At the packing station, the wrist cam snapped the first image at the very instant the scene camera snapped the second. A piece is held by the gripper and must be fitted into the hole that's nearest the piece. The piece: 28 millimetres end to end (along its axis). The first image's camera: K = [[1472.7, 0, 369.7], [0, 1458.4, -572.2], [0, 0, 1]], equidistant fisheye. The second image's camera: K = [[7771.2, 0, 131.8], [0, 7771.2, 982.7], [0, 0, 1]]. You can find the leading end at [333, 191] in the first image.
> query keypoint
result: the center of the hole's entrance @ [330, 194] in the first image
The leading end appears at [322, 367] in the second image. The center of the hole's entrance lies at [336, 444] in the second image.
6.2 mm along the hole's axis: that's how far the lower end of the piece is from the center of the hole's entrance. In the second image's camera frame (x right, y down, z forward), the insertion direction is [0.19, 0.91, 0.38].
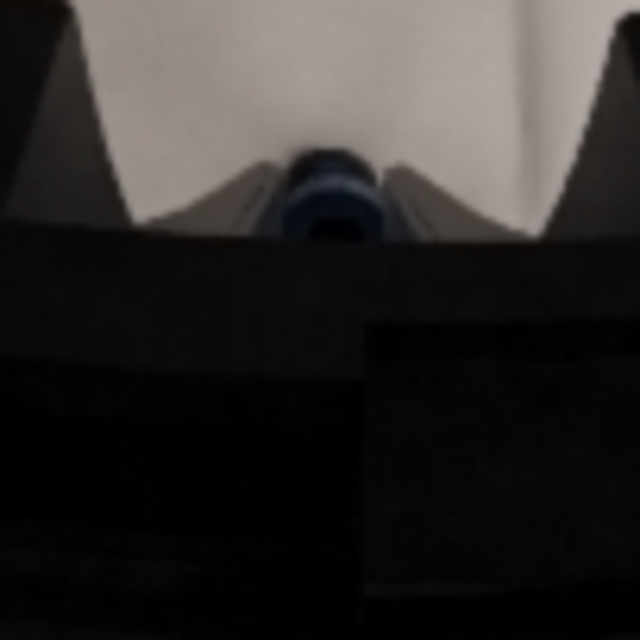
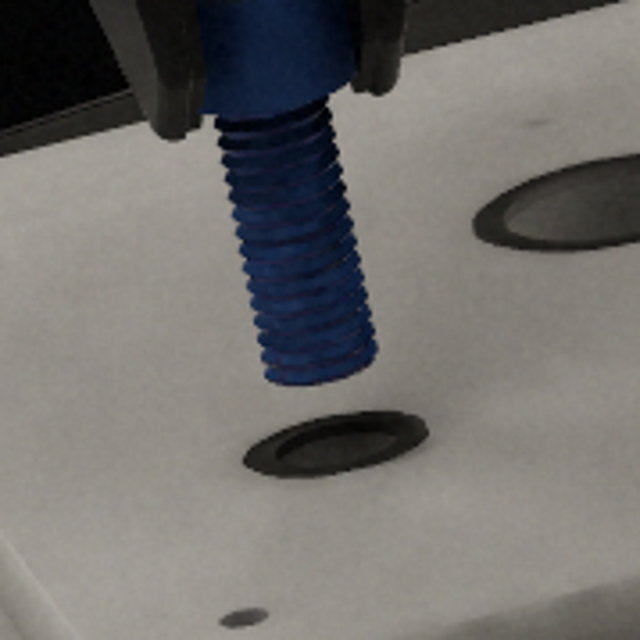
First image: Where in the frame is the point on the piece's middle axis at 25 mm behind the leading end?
[330, 234]

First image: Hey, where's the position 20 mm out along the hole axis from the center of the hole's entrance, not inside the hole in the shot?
[331, 229]

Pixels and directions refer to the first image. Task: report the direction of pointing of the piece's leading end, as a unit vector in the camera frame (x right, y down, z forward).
[-0.01, 0.32, 0.95]

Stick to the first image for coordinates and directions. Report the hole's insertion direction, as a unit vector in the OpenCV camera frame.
[-0.03, 0.30, 0.95]

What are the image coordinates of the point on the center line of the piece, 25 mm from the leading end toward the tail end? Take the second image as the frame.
[264, 22]

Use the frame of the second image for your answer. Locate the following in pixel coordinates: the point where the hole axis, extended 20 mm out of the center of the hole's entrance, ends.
[285, 171]

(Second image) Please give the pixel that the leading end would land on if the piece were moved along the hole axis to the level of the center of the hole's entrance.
[338, 452]

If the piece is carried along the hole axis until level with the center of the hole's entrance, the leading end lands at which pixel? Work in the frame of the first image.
[333, 181]

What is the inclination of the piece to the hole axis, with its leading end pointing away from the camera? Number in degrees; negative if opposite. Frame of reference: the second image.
1

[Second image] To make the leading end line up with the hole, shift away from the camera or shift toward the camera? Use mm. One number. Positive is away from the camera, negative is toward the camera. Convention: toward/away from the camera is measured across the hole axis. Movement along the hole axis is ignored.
1.7

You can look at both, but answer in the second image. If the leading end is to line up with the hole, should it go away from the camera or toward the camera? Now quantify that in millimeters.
Away, 1.7 mm

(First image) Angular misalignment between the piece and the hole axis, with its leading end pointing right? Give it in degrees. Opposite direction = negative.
1

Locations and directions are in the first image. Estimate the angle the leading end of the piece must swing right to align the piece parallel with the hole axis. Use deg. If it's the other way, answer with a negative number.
-1
